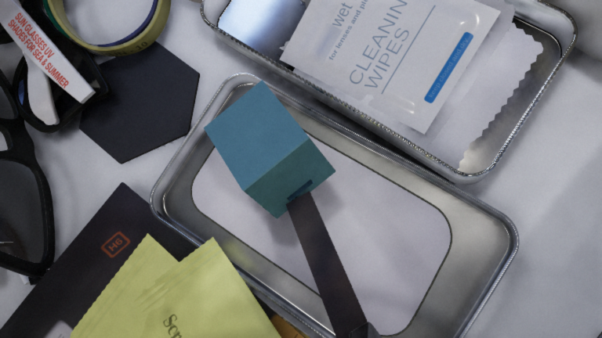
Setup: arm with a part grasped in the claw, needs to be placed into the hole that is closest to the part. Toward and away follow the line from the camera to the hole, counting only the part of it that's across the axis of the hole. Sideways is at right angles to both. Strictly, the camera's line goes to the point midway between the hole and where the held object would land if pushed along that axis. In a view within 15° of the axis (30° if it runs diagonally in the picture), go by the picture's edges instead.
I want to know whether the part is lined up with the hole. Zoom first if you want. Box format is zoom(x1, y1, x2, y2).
zoom(250, 150, 370, 270)
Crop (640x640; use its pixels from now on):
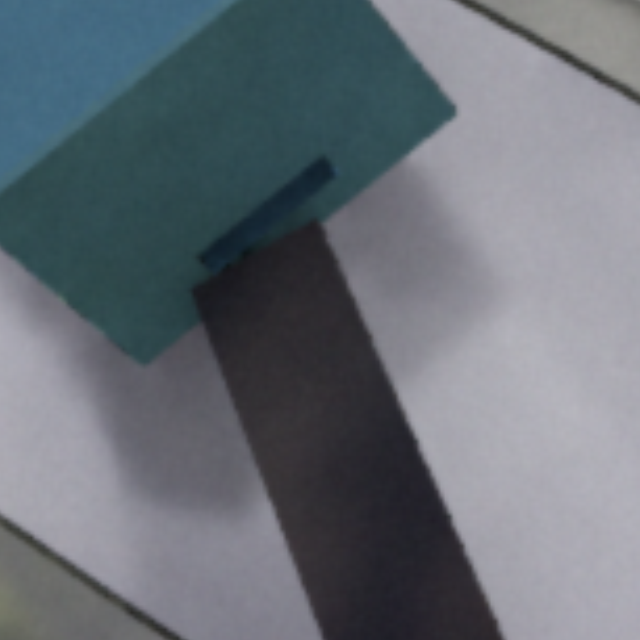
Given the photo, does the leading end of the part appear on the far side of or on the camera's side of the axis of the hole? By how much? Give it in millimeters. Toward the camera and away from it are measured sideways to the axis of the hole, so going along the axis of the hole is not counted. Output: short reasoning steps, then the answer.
Leading end at (256, 257), hole at (268, 215)
Gap along the axis ≈ 0.4 mm
Pushed straight in, it lands at (254, 254)
Its miss has a component of 23.4 px away from the camera
Scale that way ≈ 8.11 px/mm
Offset = 23.4 / 8.11 = 2.9 mm
So: Far side, 2.9 mm
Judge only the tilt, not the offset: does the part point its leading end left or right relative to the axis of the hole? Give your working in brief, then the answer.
Leading end at (256, 257)
30 mm back along its center line: (402, 603)
If it were straight, that would be at (474, 565)
The difference has a component of 80.8 px left
At about 15.39 px/mm, that's 80.8 / 15.39 = 5.3 mm
Its tail end leans asin(5.3 / 30) = 10° that way, so its leading end points right
So: Right
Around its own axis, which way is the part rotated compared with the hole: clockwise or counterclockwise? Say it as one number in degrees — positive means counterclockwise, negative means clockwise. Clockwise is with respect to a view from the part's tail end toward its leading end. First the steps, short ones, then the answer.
Across its leading end, its midline runs from (191, 289) to (321, 225)
Matched to the hole, that would run from (195, 293) to (318, 220)
So it's rolled about 7° clockwise
So: -7
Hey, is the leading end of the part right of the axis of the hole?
No
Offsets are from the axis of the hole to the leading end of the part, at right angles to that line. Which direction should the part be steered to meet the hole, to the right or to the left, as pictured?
It should be steered to the right.
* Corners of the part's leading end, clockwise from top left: (186, 282), (316, 217), (325, 232), (196, 296)
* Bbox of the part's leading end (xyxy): [186, 217, 325, 296]
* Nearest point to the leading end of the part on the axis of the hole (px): (270, 218)
